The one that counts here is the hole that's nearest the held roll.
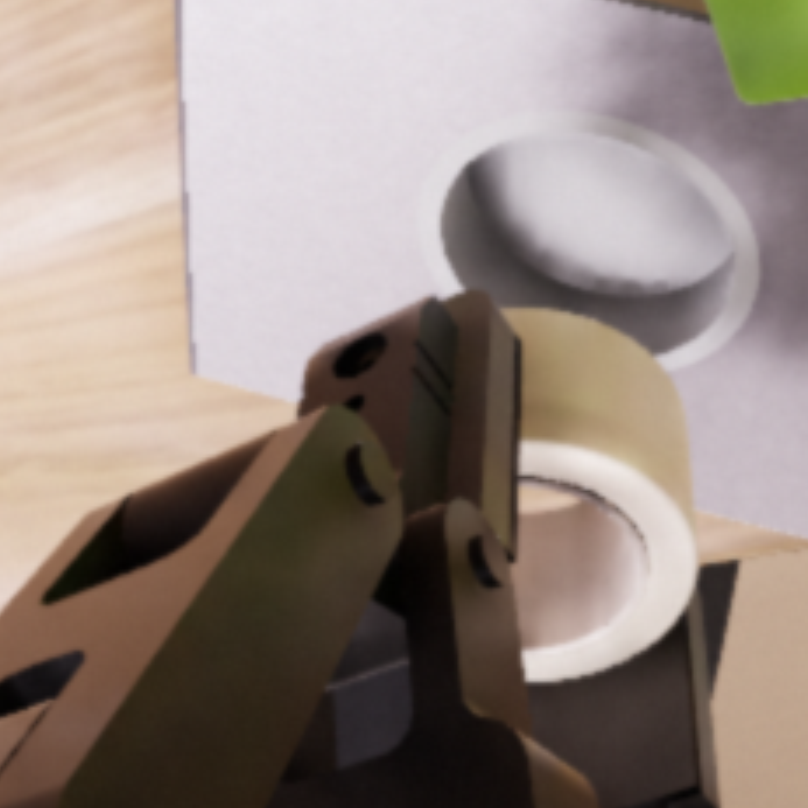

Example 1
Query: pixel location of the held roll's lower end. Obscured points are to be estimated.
[524, 435]
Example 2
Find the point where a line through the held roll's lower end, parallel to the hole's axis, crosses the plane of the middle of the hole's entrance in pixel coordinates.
[582, 255]
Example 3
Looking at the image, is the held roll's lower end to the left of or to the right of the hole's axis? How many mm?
0 mm
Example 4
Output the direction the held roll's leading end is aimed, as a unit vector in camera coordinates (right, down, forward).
[0.05, -0.61, 0.79]
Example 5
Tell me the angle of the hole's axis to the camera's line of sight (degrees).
43
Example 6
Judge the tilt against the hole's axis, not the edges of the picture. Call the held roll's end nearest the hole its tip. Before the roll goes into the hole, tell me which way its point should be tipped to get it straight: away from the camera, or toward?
Toward
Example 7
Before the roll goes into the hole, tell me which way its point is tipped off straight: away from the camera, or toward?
Away
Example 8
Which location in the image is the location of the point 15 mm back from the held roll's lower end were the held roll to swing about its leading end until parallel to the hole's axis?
[492, 529]
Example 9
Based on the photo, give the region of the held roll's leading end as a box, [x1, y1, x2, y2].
[361, 306, 686, 548]
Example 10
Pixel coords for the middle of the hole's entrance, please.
[585, 252]
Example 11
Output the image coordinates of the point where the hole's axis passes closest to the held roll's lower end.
[527, 432]
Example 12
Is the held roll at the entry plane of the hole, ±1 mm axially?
No
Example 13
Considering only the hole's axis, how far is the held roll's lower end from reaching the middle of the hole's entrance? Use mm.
33 mm
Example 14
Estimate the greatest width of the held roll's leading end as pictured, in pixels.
325
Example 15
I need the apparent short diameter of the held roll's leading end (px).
242
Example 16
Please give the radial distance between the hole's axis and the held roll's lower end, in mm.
1
